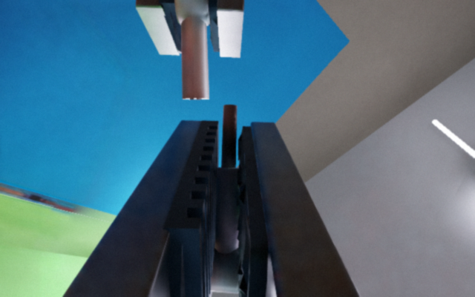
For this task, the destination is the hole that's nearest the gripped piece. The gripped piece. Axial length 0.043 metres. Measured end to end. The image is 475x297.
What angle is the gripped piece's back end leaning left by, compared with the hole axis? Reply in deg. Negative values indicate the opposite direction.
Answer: 0

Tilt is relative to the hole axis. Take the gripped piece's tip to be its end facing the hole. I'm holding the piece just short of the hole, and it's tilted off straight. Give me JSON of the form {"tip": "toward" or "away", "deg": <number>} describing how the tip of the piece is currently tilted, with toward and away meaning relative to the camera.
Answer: {"tip": "away", "deg": 6}

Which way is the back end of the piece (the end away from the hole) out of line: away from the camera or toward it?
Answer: Toward it

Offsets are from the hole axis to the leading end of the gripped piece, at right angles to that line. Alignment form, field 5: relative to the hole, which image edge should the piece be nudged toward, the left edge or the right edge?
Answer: Left edge

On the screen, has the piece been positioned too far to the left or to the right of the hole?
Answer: It has been positioned too far to the right.

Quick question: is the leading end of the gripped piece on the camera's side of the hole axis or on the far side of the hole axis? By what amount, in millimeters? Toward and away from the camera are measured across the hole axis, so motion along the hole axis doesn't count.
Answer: Unclear from this view: probably between 11 mm to the camera's side and 1 mm to the camera's side. I'd look again from closer, or from another side.
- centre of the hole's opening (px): (195, 98)
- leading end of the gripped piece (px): (230, 104)
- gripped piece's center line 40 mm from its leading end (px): (225, 277)
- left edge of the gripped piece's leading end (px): (223, 104)
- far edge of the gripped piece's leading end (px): (229, 105)
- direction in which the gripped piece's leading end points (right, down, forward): [0.03, -1.00, 0.03]
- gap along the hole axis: 1 mm
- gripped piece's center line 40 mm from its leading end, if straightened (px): (225, 268)
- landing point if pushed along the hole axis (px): (230, 99)
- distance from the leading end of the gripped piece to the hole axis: 9 mm
